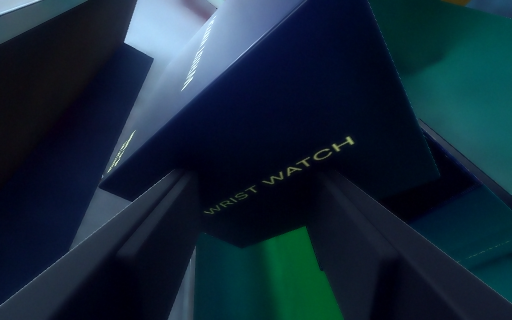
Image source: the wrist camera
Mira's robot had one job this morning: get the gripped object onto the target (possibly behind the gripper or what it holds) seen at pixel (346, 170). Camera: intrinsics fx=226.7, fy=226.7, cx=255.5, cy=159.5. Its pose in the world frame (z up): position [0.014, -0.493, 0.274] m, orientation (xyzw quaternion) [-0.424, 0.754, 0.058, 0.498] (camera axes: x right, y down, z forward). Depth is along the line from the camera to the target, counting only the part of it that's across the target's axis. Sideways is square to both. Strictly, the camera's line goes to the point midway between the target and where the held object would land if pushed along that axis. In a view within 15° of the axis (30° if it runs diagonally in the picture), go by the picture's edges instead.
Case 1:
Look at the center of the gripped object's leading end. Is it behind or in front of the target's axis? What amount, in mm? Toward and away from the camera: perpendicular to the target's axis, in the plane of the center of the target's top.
5.7 mm behind

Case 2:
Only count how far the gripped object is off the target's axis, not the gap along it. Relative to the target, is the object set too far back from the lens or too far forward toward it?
Too far back from the lens, 5.7 mm.

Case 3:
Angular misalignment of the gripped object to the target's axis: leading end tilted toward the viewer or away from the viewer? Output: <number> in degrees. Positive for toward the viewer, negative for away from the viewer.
-3

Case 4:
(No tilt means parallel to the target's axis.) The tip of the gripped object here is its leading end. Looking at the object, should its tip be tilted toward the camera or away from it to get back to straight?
toward
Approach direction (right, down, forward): [0.80, 0.33, 0.50]

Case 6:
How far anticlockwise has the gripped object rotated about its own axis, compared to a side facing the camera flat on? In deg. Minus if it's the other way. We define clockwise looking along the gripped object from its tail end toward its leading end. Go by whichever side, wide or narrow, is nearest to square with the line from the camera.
-22

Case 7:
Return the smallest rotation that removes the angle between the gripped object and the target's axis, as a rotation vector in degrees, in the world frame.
[-13, -3, 0]

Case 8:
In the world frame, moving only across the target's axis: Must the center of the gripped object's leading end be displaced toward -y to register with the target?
Yes
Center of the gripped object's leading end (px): (303, 147)
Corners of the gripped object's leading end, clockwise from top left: (245, 134), (356, 58), (442, 178), (241, 249)
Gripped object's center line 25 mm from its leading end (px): (276, 120)

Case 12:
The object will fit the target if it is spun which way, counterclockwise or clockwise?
counterclockwise

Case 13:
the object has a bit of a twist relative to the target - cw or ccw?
cw
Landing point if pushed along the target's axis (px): (340, 166)

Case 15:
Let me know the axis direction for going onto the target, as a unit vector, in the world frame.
[0.00, 0.00, -1.00]
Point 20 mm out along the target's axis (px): (326, 159)
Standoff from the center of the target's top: 34.5 mm
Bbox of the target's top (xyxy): [284, 80, 486, 272]
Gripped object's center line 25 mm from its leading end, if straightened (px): (269, 129)

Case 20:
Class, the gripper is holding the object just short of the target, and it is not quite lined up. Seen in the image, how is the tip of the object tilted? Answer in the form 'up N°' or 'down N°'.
down 13°

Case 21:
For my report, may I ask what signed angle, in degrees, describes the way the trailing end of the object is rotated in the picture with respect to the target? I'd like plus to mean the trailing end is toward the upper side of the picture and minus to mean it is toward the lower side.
+13°
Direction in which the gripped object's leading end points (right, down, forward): [0.65, 0.51, 0.56]
